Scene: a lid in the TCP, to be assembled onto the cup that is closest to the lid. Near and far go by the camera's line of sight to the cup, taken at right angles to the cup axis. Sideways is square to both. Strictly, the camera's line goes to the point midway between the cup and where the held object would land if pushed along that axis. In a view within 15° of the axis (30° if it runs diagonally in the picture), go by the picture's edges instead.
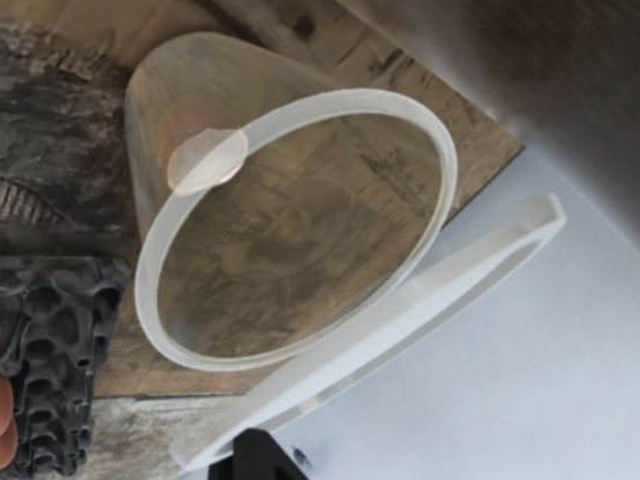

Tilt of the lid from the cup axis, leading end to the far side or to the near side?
near side
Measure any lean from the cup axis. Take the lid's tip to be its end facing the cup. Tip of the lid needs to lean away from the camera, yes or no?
Yes
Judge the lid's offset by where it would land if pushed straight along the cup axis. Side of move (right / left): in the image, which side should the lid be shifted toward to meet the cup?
Right
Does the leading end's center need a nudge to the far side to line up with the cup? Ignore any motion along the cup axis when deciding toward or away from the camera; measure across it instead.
yes
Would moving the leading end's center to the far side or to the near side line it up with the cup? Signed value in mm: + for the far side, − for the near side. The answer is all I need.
+4.5
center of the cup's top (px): x=321, y=265
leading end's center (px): x=373, y=340
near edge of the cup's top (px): x=231, y=146
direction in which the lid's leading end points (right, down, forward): [-0.52, -0.82, 0.22]
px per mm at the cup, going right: 3.3
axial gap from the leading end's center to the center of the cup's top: 30.0 mm
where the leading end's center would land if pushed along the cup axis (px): x=314, y=259
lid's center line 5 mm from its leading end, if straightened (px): x=384, y=355
